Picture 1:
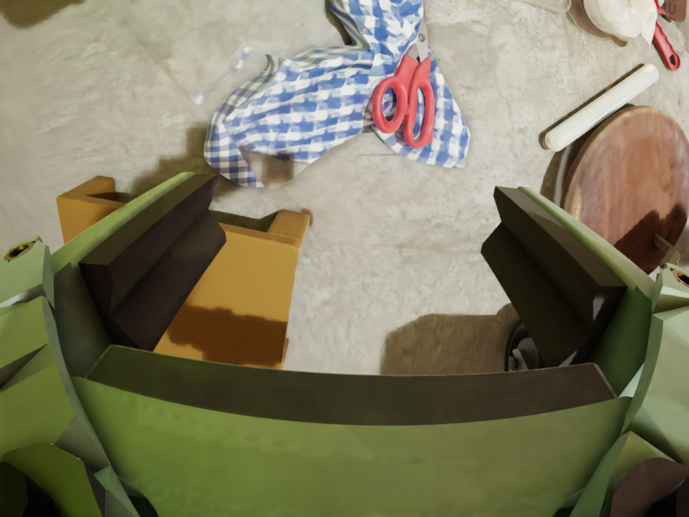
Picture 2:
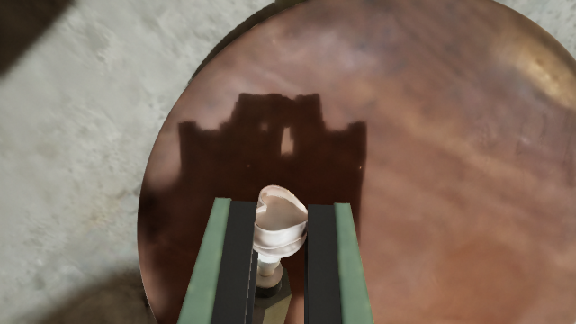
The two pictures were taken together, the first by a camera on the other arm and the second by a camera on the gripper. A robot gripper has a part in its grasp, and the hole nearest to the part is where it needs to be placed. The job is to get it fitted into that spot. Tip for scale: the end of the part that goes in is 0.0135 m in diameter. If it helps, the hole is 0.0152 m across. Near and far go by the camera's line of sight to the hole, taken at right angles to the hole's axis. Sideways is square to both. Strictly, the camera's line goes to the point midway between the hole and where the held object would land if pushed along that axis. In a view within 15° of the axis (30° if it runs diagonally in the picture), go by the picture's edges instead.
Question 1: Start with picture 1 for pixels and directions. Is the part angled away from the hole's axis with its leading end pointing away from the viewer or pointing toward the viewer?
away
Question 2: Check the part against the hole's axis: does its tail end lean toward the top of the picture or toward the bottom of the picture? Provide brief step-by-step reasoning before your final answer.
Leading end at (663, 271)
10 mm back along its center line: (662, 276)
If it were straight, that would be at (660, 275)
The difference has a component of 1.7 px toward the bottom of the picture
At about 0.66 px/mm, that's 1.7 / 0.66 = 2.6 mm
Its tail end leans asin(2.6 / 10) = 15° that way, so its leading end points toward the top of the picture
Final answer: down
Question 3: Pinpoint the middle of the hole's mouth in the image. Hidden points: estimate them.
(665, 268)
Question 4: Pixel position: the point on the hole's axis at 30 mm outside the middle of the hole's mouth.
(655, 282)
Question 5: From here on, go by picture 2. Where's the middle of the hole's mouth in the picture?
(262, 281)
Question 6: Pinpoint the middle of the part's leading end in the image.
(264, 271)
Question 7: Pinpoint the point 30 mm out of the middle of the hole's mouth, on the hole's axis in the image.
(274, 223)
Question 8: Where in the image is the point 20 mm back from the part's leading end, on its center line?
(271, 246)
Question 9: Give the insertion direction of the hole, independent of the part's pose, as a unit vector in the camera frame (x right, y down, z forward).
[-0.17, 0.84, 0.51]
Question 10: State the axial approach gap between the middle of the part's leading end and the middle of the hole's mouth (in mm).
5.5 mm
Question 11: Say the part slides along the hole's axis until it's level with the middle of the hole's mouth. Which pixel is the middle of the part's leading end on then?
(262, 281)
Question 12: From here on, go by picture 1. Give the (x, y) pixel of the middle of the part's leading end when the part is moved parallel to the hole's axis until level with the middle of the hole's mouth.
(665, 268)
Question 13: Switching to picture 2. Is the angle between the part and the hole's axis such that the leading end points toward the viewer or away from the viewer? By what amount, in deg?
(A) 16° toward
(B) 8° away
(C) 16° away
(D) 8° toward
C
